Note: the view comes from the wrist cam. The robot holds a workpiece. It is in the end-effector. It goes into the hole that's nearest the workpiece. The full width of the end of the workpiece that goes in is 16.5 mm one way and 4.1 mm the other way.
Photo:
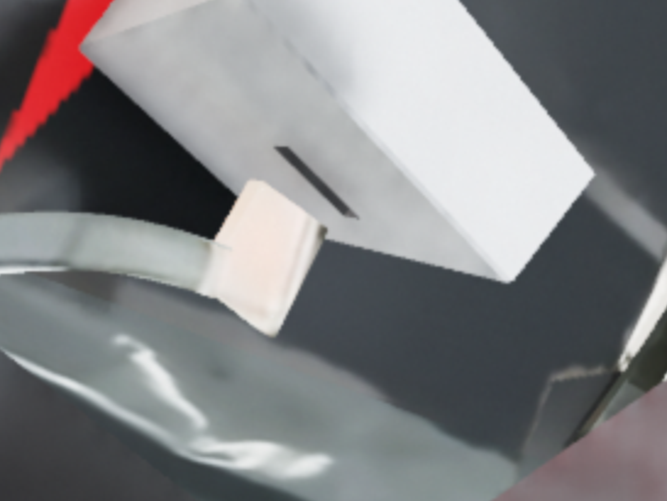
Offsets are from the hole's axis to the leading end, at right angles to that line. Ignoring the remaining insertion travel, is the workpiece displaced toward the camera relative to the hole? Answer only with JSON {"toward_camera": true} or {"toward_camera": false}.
{"toward_camera": true}

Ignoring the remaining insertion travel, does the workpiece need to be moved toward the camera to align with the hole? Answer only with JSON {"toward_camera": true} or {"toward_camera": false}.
{"toward_camera": false}

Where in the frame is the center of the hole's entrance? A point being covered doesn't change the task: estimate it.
x=317, y=183

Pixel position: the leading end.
x=298, y=204

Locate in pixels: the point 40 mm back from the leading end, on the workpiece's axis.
x=140, y=409

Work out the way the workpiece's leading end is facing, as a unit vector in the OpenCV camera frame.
[0.61, -0.79, -0.01]

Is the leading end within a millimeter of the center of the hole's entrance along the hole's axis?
No

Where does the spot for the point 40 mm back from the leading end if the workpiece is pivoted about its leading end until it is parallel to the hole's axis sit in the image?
x=142, y=410

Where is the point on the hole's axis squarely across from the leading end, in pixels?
x=298, y=208

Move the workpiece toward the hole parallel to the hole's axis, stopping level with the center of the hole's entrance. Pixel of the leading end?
x=318, y=178
